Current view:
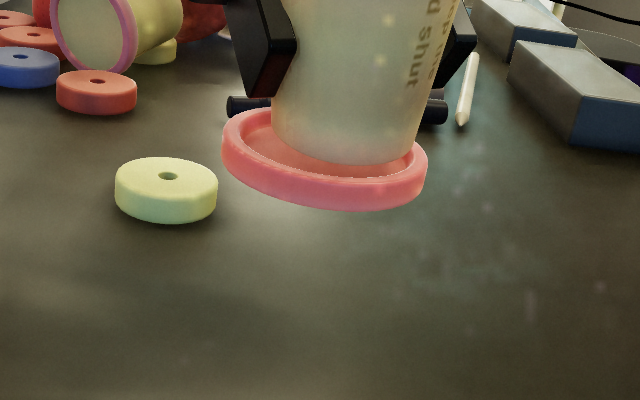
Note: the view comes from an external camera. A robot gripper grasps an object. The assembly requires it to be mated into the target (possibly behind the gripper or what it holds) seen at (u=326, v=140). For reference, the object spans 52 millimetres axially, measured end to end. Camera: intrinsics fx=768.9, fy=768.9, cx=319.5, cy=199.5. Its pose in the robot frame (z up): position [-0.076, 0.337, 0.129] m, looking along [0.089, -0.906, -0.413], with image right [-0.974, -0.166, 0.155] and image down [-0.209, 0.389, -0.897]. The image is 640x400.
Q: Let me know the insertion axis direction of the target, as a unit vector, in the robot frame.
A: [0.00, 0.00, -1.00]
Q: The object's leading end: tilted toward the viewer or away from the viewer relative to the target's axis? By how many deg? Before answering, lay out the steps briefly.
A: Leading end at [342, 129]
30 mm back along its center line: [360, 19]
If it were straight, that would be at [363, 14]
The difference has a component of 3.4 px toward the viewer
At about 0.79 px/mm, that's 3.4 / 0.79 = 4.3 mm
Its back end leans asin(4.3 / 30) = 8° that way, so its leading end points away from the viewer
Final answer: 8° away
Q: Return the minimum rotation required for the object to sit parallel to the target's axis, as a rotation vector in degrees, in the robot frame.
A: [8, 0, 0]
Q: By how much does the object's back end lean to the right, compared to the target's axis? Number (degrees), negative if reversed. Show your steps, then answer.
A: Leading end at [342, 129]
30 mm back along its center line: [360, 19]
If it were straight, that would be at [363, 14]
The difference has a component of 1.7 px to the left
At about 4.14 px/mm, that's 1.7 / 4.14 = 0.4 mm
Its back end leans asin(0.4 / 30) = 1° that way, so its leading end points to the right
Final answer: -1
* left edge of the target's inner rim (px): [240, 125]
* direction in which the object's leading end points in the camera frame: [-0.13, 0.83, 0.54]
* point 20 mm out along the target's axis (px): [339, 66]
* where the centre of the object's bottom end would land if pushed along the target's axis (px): [340, 142]
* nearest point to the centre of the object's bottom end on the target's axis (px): [328, 127]
